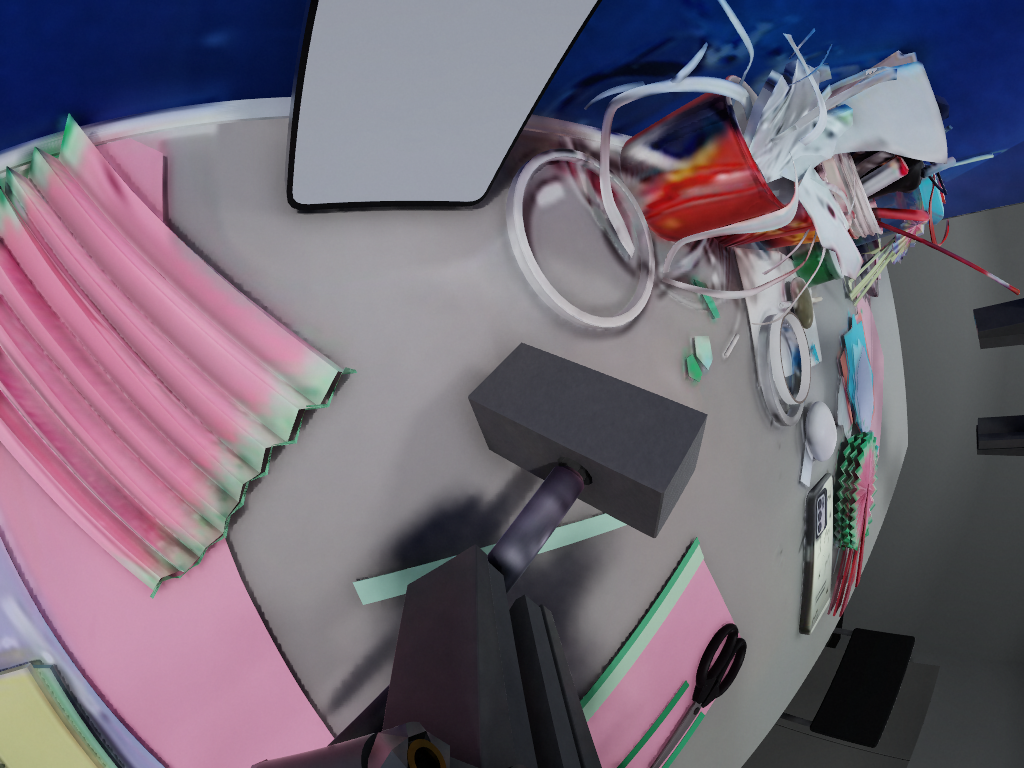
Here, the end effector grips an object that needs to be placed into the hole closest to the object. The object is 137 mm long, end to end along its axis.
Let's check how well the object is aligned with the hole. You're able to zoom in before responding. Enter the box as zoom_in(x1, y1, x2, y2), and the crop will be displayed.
zoom_in(500, 450, 630, 580)
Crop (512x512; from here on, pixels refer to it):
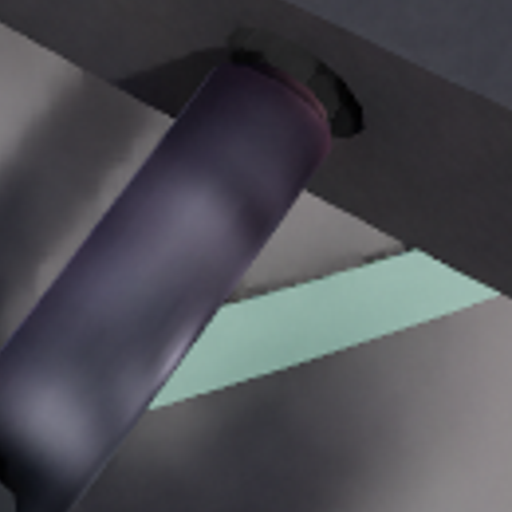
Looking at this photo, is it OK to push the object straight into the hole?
Yes. It's lined up and straight, so push it straight in.
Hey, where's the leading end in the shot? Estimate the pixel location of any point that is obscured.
(284, 94)
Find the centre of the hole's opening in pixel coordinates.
(294, 83)
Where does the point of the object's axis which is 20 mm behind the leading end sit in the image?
(134, 295)
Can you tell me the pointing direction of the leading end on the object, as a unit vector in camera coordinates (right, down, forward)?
[0.60, -0.65, 0.47]
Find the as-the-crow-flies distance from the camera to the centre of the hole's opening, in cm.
13.6 cm
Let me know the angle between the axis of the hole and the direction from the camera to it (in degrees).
66
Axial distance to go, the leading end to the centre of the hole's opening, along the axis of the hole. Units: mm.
1.2 mm
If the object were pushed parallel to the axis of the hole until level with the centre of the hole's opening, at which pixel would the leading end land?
(293, 83)
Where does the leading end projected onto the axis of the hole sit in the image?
(286, 94)
